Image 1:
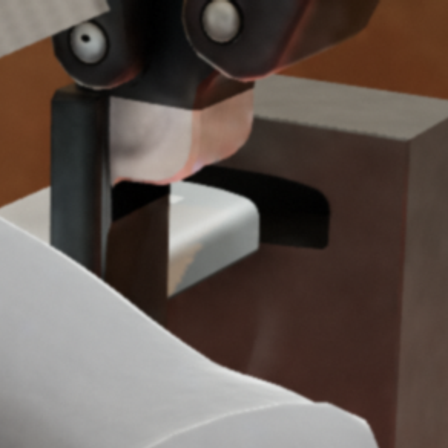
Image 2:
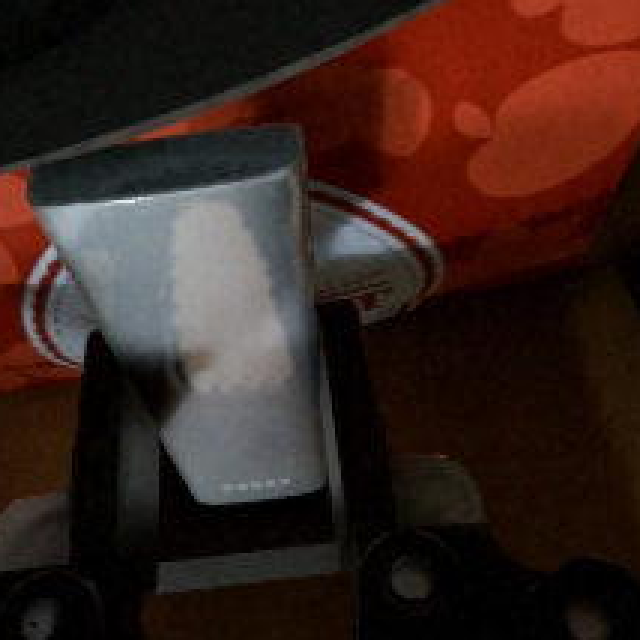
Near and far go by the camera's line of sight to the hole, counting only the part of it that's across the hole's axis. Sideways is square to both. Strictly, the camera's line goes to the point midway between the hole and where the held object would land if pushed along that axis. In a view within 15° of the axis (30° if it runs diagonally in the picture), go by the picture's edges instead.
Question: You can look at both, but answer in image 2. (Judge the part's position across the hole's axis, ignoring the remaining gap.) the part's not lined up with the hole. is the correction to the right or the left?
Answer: to the left

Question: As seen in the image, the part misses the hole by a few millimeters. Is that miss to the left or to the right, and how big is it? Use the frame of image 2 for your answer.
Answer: To the right, 5 mm

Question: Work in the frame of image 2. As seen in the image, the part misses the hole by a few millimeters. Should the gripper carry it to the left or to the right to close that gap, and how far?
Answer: To the left, 5 mm

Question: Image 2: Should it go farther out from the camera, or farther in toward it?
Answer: Farther out from the camera, 2 mm.

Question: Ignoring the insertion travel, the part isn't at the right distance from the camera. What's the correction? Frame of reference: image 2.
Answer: Move it farther from the camera.
